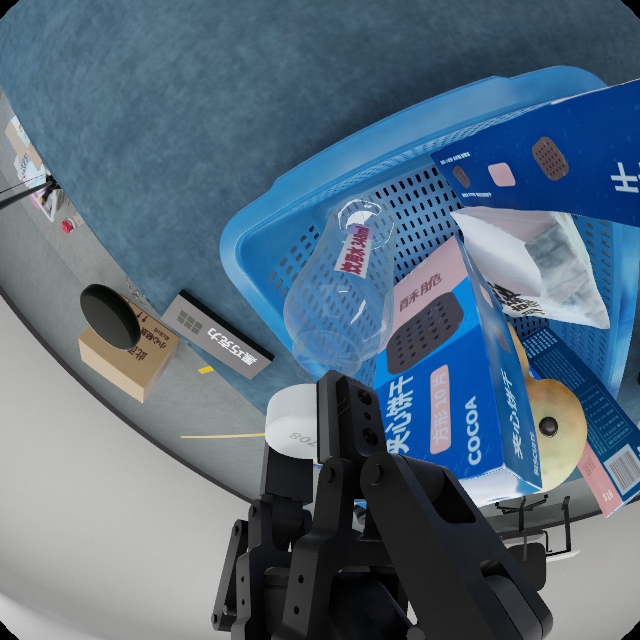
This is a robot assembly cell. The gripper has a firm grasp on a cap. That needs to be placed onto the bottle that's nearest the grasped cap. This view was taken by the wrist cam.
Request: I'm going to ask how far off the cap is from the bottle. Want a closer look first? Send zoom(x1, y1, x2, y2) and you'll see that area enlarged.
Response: zoom(240, 320, 380, 460)
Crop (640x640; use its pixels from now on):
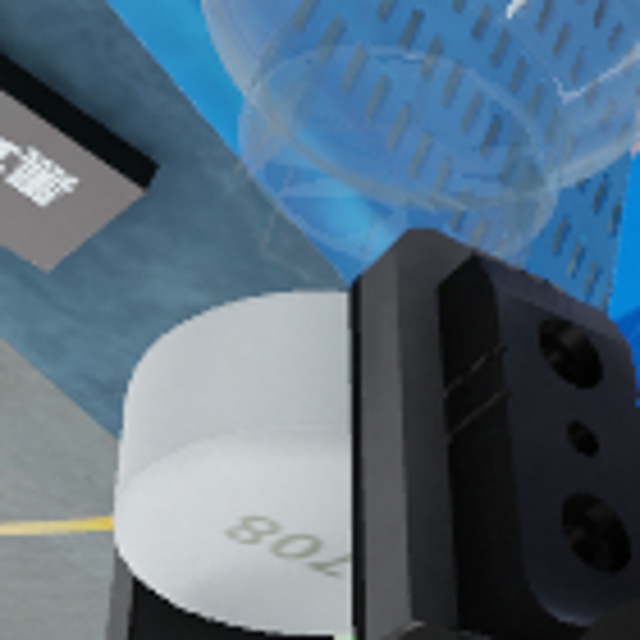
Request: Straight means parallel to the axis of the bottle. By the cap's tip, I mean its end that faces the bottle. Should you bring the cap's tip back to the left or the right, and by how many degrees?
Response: The right, 14°
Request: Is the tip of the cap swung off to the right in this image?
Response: No.
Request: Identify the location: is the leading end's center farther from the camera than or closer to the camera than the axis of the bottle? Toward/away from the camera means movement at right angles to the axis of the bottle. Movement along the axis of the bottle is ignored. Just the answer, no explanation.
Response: farther
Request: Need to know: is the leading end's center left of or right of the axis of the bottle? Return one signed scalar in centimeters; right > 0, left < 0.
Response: -0.05
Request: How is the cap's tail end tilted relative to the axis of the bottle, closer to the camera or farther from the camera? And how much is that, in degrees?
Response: 6° closer
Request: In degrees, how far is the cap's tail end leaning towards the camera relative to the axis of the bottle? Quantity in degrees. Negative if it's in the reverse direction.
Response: +6
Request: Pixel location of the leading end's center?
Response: (318, 403)
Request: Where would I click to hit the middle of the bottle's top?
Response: (378, 224)
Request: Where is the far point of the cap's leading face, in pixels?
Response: (293, 499)
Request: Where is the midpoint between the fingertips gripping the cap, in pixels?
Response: (341, 451)
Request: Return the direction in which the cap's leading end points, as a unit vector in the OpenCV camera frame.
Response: [-0.02, -0.62, 0.79]
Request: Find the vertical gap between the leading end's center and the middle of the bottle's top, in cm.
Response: 1.83
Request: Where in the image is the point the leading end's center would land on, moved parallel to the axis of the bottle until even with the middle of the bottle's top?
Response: (363, 255)
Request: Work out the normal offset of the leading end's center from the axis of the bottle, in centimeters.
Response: 0.57
